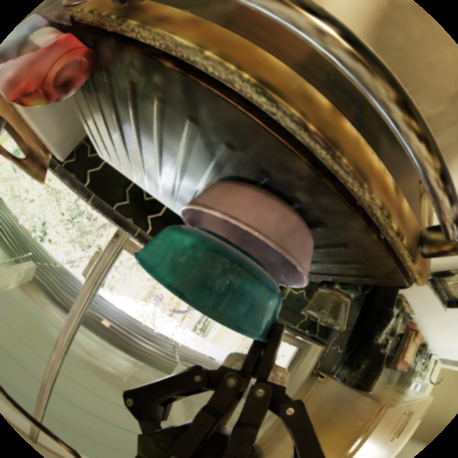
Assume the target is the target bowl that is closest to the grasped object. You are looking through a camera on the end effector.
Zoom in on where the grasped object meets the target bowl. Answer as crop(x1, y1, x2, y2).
crop(90, 80, 370, 360)
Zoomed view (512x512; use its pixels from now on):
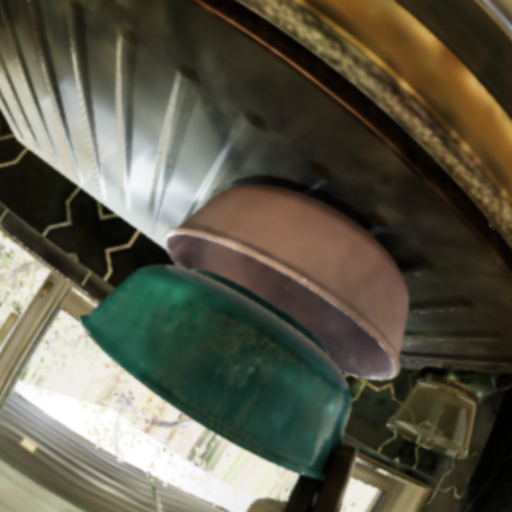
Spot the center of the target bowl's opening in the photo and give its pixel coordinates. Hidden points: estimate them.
(274, 314)
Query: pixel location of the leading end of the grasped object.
(258, 315)
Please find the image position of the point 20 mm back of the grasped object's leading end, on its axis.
(232, 356)
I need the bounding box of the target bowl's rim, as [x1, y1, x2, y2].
[166, 234, 392, 376]
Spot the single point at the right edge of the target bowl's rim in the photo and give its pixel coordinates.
(380, 376)
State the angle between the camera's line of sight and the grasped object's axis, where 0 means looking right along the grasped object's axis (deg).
80
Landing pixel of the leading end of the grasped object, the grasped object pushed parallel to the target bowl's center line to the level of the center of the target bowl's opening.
(265, 304)
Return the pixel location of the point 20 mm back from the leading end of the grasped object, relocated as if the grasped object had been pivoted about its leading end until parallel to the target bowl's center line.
(233, 357)
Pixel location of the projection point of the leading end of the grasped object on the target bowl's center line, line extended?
(267, 325)
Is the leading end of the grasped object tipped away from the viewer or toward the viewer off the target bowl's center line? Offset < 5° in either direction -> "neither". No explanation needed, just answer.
neither
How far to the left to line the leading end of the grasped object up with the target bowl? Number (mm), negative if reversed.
-5.6
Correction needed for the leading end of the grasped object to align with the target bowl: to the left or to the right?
Right
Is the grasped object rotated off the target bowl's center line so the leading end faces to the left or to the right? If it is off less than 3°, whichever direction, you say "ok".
ok
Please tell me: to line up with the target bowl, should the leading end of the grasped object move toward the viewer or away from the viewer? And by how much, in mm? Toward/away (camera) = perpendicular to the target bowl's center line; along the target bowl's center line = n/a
Can't tell exactly from this view: somewhere between 3.0 mm away and 14.0 mm away. I'd look again from closer, or from another side.
